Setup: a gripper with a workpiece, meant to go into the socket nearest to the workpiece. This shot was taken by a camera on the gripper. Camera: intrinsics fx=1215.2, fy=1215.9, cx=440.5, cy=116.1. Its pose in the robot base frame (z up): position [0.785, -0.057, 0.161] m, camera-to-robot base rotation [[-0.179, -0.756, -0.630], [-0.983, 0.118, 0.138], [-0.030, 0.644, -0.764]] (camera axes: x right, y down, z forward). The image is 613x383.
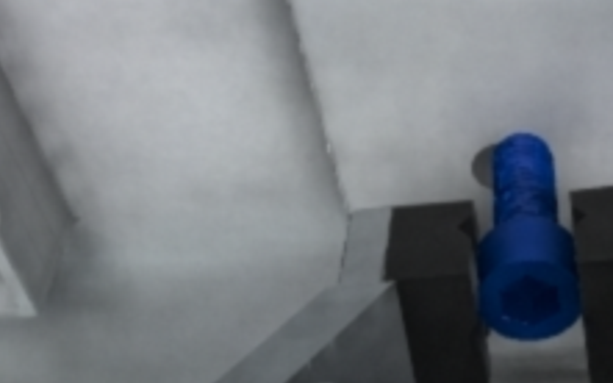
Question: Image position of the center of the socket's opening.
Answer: [504, 168]

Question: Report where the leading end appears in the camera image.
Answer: [522, 158]

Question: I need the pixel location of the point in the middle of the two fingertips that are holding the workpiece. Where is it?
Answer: [527, 233]

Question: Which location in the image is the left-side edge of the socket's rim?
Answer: [471, 169]

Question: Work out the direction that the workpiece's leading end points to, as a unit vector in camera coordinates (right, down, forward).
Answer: [0.02, -0.55, 0.83]

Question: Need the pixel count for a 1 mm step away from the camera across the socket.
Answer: 5.4

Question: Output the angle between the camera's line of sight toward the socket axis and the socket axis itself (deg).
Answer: 43°

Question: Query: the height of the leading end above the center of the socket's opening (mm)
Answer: 2 mm

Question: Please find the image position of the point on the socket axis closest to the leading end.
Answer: [504, 180]

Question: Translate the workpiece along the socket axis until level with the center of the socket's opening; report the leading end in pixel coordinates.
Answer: [522, 146]

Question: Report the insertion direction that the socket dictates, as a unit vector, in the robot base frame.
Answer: [0.00, 0.00, -1.00]

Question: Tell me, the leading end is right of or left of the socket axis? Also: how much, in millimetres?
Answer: right, 2 mm

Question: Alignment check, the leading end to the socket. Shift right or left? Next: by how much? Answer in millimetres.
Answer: left, 2 mm

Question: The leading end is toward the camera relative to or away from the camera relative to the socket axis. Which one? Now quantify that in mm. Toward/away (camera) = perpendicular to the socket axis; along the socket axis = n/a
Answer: toward, 4 mm

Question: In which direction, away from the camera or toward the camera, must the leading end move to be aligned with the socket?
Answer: away

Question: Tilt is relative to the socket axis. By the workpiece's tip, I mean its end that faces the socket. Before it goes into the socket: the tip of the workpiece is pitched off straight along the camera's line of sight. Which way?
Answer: Away from the lens

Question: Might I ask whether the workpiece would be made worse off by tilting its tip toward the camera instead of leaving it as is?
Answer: No

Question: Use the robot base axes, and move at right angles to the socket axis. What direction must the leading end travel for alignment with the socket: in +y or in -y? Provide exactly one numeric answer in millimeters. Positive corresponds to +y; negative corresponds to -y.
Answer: 3
